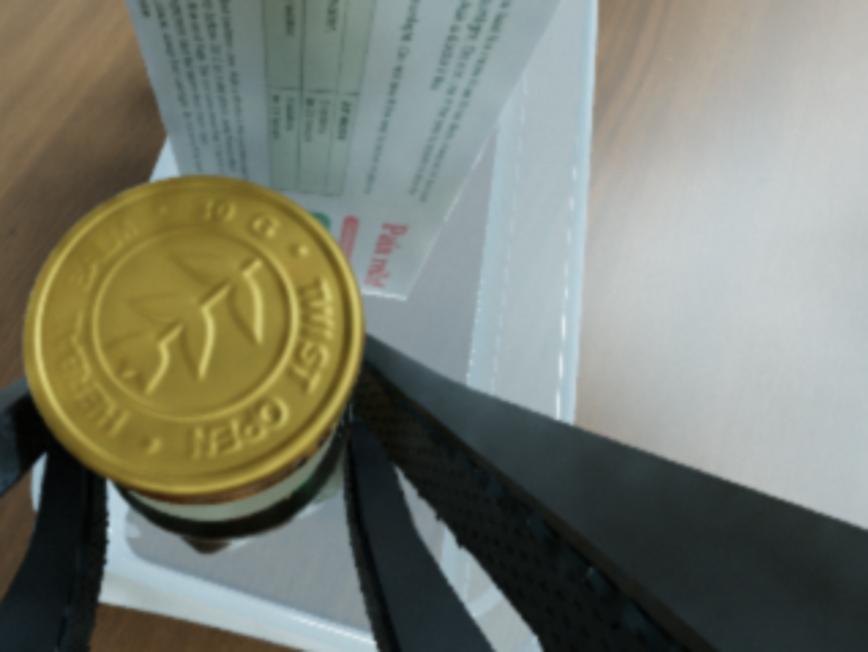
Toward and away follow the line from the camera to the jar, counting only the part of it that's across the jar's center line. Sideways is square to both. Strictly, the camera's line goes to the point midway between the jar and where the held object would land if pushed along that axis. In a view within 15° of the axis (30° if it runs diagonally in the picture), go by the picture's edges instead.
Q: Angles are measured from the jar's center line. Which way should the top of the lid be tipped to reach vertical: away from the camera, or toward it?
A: away

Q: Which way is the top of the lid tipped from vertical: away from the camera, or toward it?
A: toward

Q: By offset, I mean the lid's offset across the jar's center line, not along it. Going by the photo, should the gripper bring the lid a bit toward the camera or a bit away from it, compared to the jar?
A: A bit toward the camera, 4 mm.
